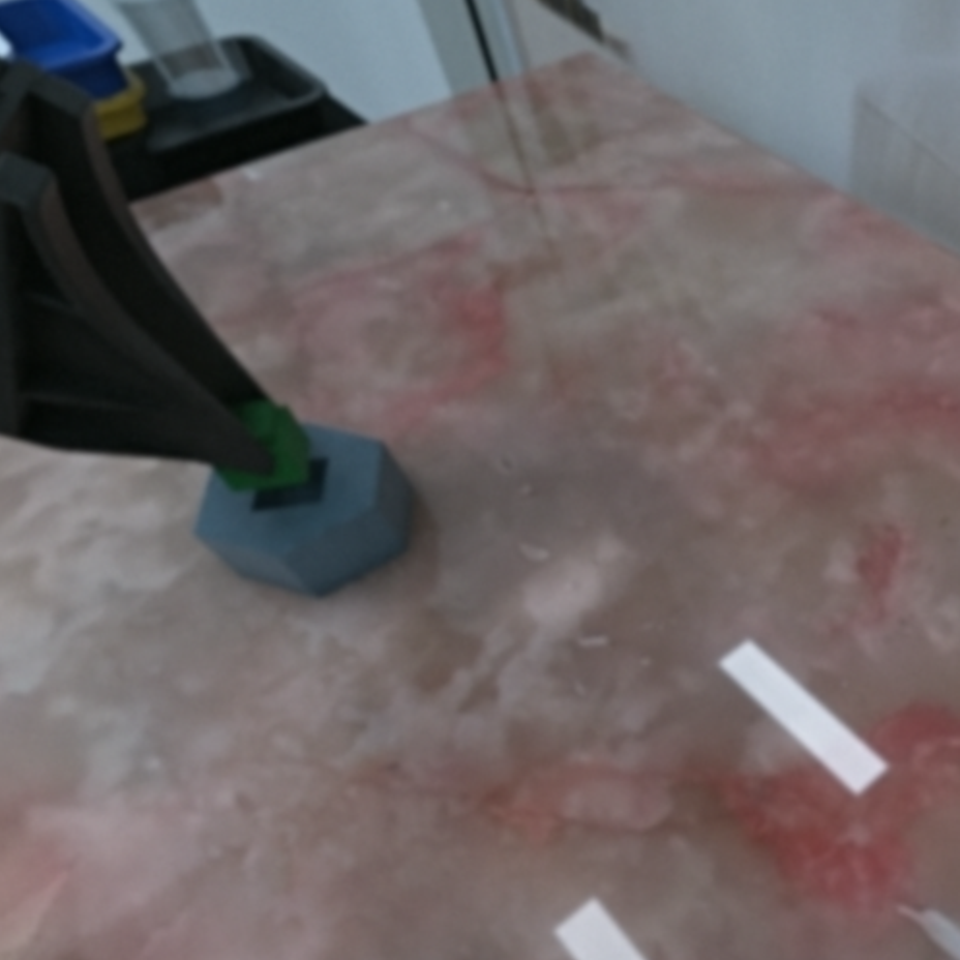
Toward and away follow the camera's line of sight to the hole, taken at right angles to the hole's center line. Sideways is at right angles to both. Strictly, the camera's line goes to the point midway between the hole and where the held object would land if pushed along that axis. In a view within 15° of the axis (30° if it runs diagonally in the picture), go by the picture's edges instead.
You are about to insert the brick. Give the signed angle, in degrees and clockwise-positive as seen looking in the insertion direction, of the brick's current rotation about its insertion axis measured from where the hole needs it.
-4.3°
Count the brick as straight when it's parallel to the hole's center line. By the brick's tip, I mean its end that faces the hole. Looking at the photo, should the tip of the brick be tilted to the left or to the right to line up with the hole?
To the right.
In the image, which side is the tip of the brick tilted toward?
Left
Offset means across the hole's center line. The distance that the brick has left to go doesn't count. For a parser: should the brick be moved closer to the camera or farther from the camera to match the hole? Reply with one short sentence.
It should be moved closer to the camera.
